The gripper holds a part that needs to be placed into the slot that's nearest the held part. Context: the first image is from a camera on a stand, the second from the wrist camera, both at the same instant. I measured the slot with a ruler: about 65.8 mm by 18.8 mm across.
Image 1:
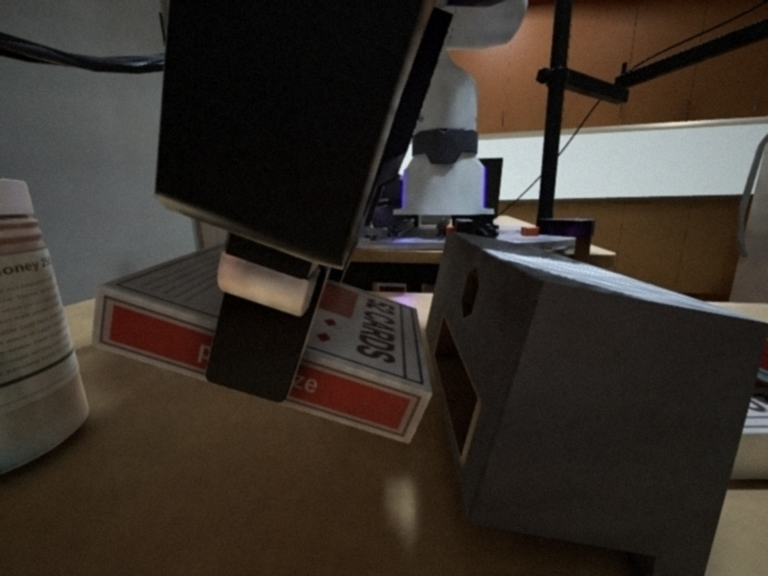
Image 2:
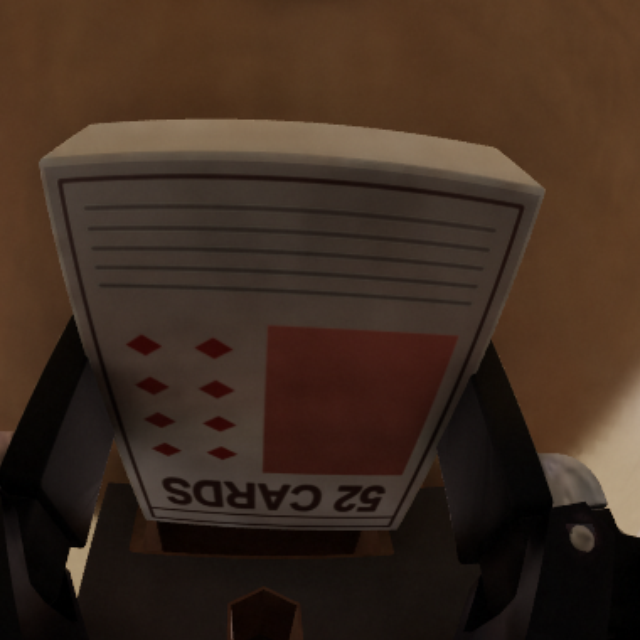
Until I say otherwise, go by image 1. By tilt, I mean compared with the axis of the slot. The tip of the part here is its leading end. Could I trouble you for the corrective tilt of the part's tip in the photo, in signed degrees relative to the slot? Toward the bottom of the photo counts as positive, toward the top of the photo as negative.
-8°
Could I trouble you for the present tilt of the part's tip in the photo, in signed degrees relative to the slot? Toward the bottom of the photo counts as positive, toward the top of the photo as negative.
+8°
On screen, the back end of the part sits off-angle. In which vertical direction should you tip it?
Down
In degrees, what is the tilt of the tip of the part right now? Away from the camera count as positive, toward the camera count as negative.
+5°
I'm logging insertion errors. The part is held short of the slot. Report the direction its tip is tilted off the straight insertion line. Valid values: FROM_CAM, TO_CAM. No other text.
FROM_CAM
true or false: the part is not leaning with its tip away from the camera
false
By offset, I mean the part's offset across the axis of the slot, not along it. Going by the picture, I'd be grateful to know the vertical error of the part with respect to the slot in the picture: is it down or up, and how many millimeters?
Up, 0.9 mm
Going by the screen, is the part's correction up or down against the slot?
The correction is down on the screen.
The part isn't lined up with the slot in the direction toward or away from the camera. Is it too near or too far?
Too far
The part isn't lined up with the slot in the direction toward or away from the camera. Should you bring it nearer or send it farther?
Nearer
